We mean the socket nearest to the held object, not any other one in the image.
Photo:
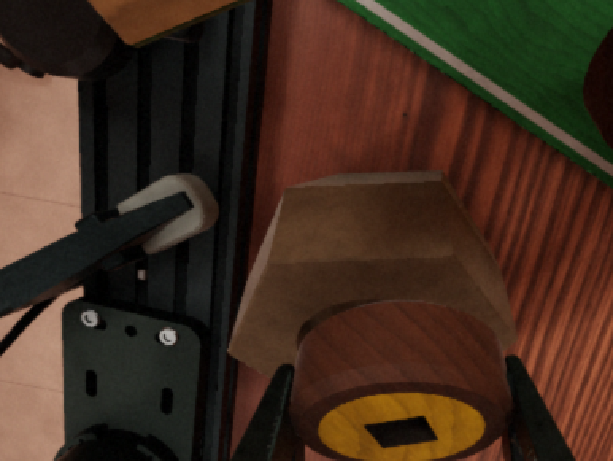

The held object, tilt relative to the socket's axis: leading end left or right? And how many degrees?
Right, 0.6°
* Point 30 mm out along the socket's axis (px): [372, 431]
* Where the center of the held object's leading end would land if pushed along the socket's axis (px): [398, 286]
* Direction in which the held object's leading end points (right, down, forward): [-0.03, -0.75, 0.66]
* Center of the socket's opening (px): [373, 347]
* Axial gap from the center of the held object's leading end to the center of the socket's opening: 24.4 mm
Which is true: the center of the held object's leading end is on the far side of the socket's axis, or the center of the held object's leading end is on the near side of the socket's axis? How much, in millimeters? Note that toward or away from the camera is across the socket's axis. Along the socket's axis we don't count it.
Near side, 32.0 mm
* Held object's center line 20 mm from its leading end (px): [402, 432]
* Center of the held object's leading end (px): [400, 357]
